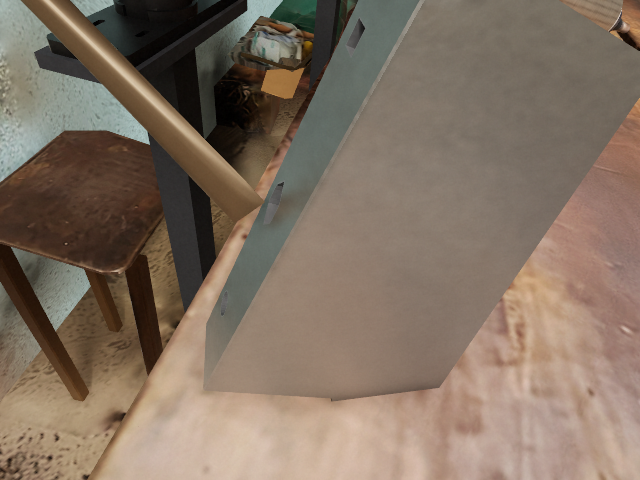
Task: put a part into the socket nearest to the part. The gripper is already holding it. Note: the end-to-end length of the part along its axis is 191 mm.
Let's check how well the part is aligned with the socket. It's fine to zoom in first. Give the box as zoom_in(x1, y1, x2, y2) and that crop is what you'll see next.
zoom_in(80, 90, 320, 330)
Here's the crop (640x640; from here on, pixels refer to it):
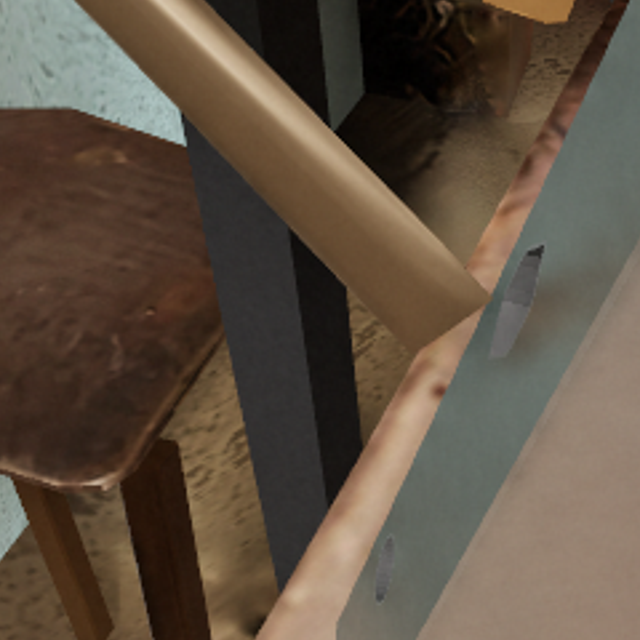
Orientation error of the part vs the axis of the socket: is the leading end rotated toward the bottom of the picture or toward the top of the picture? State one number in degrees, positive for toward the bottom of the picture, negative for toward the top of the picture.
33
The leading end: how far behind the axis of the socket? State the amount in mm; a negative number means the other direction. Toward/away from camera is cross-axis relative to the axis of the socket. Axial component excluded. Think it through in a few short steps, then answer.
Leading end at (452, 327), socket at (516, 302)
Gap along the axis ≈ 3.8 mm
Pushed straight in, it lands at (484, 335)
Its miss has a component of 22.8 px away from the viewer
Scale that way ≈ 2.53 px/mm
Offset = 22.8 / 2.53 = 9.0 mm
So: 9.0
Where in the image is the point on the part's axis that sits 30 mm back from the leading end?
(247, 114)
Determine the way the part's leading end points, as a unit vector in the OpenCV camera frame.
[0.63, 0.69, 0.36]
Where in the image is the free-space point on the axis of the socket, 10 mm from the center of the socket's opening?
(422, 278)
